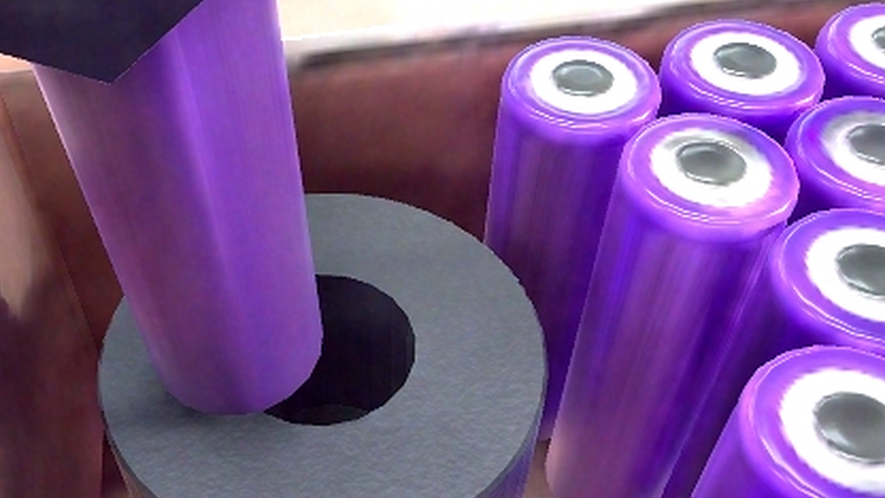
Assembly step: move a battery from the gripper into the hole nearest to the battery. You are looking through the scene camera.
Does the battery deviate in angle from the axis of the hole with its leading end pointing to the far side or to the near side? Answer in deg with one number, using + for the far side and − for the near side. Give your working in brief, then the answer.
If it were straight, the battery would be seen about 38° from end-on
It's seen about 35° from end-on
Its upper end leans 38 - 35 = 3° to the near side, so its leading end points to the far side
Answer: 3
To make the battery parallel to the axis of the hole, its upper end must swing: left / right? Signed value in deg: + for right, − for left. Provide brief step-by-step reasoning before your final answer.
Leading end at [239, 346]
30 mm back along its center line: [184, 143]
If it were straight, that would be at [197, 126]
The difference has a component of 14.2 px left
At about 12.22 px/mm, that's 14.2 / 12.22 = 1.2 mm
Its upper end leans asin(1.2 / 30) = 2° that way, so its leading end points right
Answer: 2
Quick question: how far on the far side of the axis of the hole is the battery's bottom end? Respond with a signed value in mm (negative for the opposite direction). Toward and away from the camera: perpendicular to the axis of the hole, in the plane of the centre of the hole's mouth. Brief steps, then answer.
Leading end at [239, 346], hole at [321, 345]
Gap along the axis ≈ 2.2 mm
Pushed straight in, it lands at [241, 358]
Its miss has a component of 2.0 px to the near side
Scale that way ≈ 7.32 px/mm
Offset = 2.0 / 7.32 = 0.3 mm
Answer: -0.3
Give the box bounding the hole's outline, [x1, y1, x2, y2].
[227, 275, 415, 425]
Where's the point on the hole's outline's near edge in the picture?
[334, 425]
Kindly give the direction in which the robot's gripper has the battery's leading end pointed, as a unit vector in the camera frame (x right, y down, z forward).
[0.07, 0.60, 0.79]
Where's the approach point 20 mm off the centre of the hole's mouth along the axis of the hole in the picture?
[310, 215]
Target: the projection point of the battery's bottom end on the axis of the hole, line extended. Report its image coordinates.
[320, 333]
